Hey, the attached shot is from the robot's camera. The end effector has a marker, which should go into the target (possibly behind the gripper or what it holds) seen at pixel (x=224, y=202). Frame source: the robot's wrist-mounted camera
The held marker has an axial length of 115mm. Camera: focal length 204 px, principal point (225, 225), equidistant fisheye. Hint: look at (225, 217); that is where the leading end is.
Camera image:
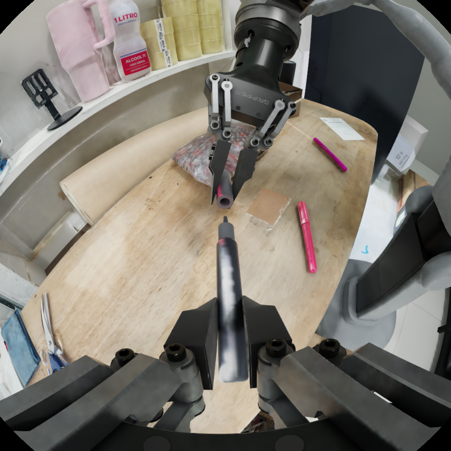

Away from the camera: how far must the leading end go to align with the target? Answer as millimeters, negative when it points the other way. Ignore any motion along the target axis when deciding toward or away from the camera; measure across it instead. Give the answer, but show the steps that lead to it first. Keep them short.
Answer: Leading end at (225, 217), target at (224, 202)
Gap along the axis ≈ 25.1 mm
Pushed straight in, it lands at (224, 198)
Its miss has a component of 4.1 px closer to the camera
Scale that way ≈ 0.91 px/mm
Offset = 4.1 / 0.91 = 4.5 mm
Answer: +4.5
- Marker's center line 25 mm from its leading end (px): (226, 240)
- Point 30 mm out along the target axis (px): (226, 225)
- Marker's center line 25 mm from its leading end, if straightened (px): (226, 241)
